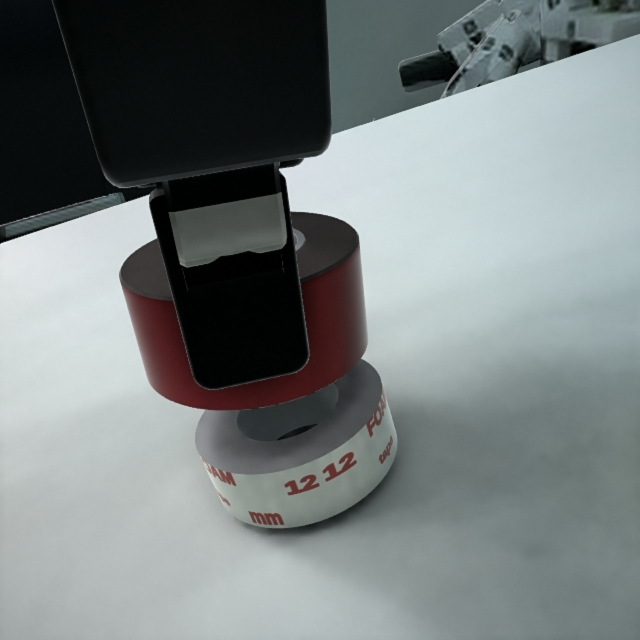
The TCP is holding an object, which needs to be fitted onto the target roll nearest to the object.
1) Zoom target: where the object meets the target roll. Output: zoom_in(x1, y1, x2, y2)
zoom_in(130, 160, 480, 510)
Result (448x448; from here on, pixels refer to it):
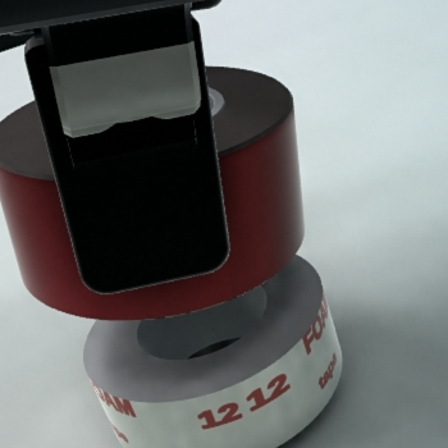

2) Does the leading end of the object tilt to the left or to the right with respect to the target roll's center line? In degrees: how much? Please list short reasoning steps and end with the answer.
Leading end at [164, 239]
10 mm back along its center line: [155, 191]
If it were straight, that would be at [146, 193]
The difference has a component of 9.0 px to the right
At about 5.54 px/mm, that's 9.0 / 5.54 = 1.6 mm
Its upper end leans asin(1.6 / 10) = 9° that way, so its leading end points to the left
Final answer: 9° left

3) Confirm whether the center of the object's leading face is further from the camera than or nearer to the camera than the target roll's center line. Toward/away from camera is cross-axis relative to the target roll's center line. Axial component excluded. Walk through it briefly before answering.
Leading end at [164, 239], target roll at [201, 314]
Gap along the axis ≈ 12.9 mm
Pushed straight on, it lands at [185, 294]
Its miss has a component of 24.3 px further from the camera
Scale that way ≈ 2.77 px/mm
Offset = 24.3 / 2.77 = 8.8 mm
Final answer: Further
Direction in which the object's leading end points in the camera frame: [0.11, 0.89, 0.44]
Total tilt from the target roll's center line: 9°
